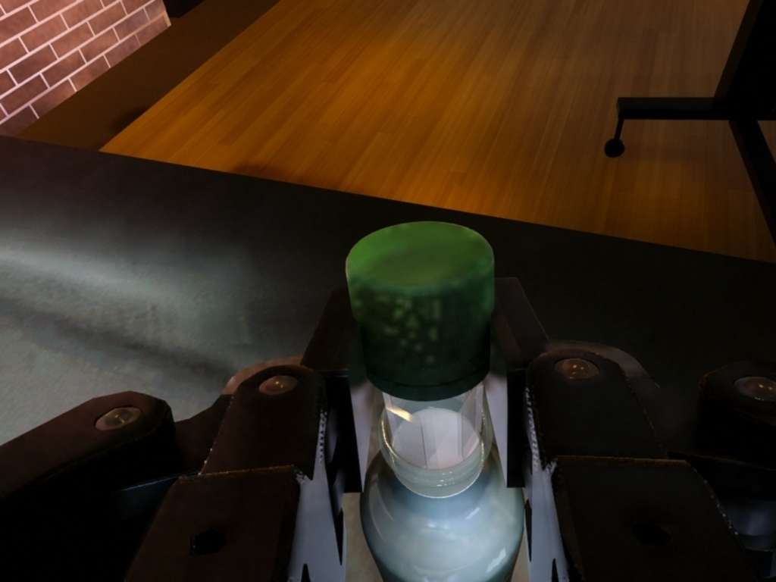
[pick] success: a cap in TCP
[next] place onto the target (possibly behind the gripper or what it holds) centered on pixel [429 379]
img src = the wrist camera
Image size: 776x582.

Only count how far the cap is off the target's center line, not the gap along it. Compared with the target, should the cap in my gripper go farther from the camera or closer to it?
It should go closer to the camera.
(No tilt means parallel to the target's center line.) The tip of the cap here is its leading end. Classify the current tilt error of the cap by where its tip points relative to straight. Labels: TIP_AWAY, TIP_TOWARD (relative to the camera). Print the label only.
TIP_TOWARD
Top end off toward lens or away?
away
